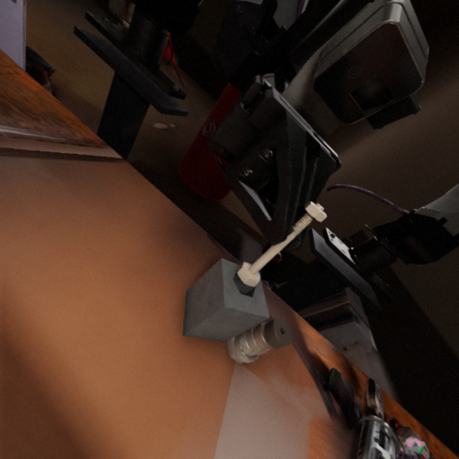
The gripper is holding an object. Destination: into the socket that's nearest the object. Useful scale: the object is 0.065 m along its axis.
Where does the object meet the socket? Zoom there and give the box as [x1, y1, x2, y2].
[200, 210, 330, 340]
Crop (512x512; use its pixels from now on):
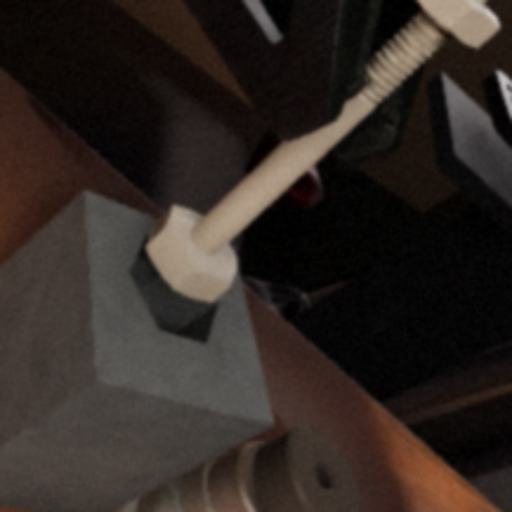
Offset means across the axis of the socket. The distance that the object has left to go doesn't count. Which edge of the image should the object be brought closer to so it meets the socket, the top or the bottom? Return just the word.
bottom
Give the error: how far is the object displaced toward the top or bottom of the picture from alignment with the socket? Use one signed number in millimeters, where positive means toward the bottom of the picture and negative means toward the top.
-2.8 mm
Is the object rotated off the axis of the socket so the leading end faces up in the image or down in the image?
down
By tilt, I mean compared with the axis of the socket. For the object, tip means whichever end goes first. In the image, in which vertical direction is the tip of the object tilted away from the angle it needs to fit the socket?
Down
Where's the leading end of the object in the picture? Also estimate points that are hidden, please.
[180, 263]
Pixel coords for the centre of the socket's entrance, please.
[175, 288]
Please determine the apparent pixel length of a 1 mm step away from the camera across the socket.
3.5
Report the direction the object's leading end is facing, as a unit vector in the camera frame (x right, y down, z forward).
[-0.59, 0.69, 0.42]
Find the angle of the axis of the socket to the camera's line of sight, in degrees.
52°
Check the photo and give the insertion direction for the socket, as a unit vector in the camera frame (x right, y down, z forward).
[-0.60, 0.61, 0.51]
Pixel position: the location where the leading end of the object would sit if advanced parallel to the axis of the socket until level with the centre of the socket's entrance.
[167, 273]
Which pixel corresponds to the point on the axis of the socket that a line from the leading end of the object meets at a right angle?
[189, 278]
